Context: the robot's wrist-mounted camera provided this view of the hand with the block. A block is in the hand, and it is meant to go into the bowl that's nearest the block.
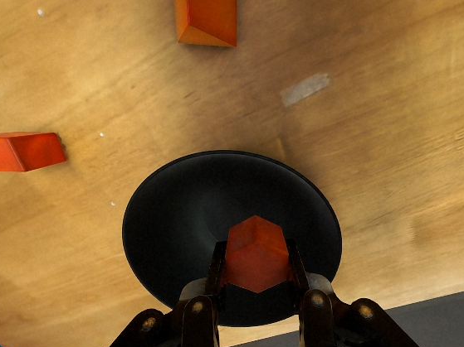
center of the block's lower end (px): (255, 238)
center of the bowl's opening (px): (232, 259)
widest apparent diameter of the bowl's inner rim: 216 px
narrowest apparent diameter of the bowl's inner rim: 171 px
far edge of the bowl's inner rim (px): (224, 325)
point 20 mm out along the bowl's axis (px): (228, 279)
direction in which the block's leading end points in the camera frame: [-0.05, -0.42, 0.91]
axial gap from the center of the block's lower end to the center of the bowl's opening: 7.1 mm
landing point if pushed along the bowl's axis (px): (256, 233)
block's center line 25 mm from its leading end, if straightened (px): (254, 264)

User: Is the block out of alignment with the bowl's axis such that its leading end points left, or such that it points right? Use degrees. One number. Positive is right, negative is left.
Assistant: -4

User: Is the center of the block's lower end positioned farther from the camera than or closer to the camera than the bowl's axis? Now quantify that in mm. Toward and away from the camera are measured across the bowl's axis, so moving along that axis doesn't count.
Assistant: closer, 28.0 mm

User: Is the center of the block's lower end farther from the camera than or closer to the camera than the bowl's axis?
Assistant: closer
